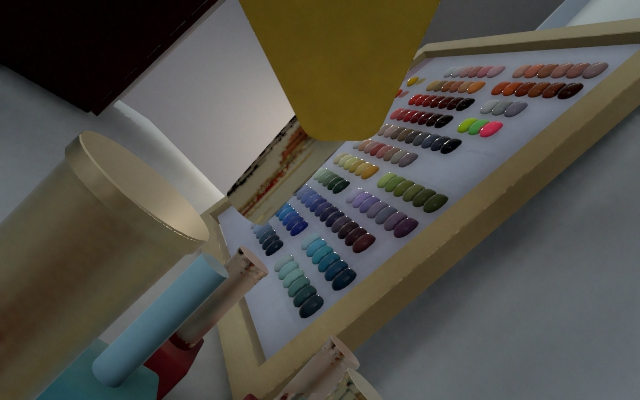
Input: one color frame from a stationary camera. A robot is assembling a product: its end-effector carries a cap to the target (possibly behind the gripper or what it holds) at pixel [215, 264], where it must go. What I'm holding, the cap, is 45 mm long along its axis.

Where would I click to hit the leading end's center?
(247,207)
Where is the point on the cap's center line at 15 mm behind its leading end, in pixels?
(286,164)
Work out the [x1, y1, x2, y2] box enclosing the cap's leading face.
[226, 190, 266, 225]
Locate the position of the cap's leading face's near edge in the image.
(240,213)
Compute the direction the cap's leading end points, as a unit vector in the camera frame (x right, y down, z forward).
[-0.68, 0.70, 0.19]
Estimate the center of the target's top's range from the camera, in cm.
10.0 cm
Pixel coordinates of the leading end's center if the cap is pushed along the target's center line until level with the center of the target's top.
(199,254)
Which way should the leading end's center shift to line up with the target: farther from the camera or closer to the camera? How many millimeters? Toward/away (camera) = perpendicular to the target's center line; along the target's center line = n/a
3 mm farther
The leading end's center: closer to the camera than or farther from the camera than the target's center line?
Closer
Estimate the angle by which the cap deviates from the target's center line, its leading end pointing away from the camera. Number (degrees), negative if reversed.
14
